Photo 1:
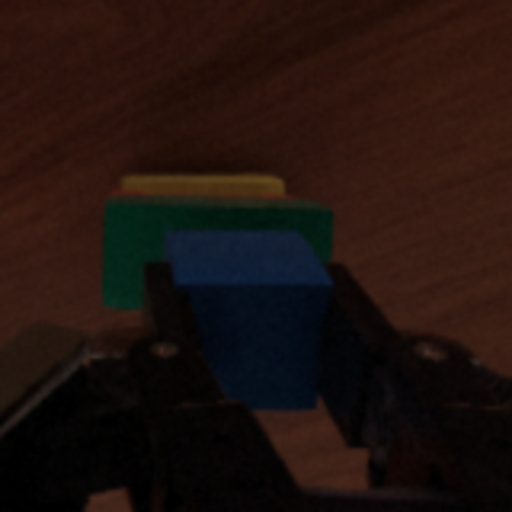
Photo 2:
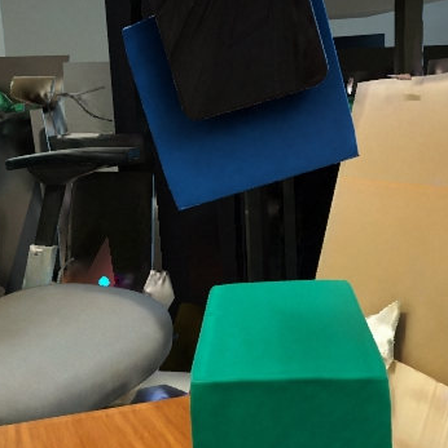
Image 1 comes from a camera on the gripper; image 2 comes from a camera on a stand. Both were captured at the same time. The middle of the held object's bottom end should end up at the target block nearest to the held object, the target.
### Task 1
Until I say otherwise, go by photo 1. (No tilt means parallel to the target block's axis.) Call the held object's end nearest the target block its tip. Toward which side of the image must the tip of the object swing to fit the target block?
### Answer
Right
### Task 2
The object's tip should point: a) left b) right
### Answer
b
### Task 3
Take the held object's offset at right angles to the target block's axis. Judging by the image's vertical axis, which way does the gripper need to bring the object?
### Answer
Up
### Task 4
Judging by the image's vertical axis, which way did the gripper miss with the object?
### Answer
Down
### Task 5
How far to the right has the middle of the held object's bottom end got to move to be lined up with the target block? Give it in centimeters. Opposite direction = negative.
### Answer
-0.03
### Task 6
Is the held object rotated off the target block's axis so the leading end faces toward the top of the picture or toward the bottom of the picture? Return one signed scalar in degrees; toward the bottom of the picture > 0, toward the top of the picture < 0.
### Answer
-14
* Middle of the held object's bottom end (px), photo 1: [226, 288]
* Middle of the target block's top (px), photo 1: [215, 260]
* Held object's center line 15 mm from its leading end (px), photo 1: [238, 318]
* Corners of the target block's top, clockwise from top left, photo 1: [103, 202], [336, 208], [327, 318], [101, 309]
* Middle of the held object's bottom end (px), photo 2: [264, 167]
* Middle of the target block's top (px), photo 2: [282, 319]
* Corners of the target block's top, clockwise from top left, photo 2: [210, 283], [349, 277], [395, 375], [185, 378]
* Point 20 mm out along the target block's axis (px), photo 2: [278, 206]
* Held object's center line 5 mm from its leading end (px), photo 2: [256, 139]
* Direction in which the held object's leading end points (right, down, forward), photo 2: [0.32, 0.91, 0.25]
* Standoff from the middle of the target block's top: 2.69 cm
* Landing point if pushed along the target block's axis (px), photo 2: [270, 319]
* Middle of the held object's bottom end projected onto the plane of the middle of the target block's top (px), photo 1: [215, 268]
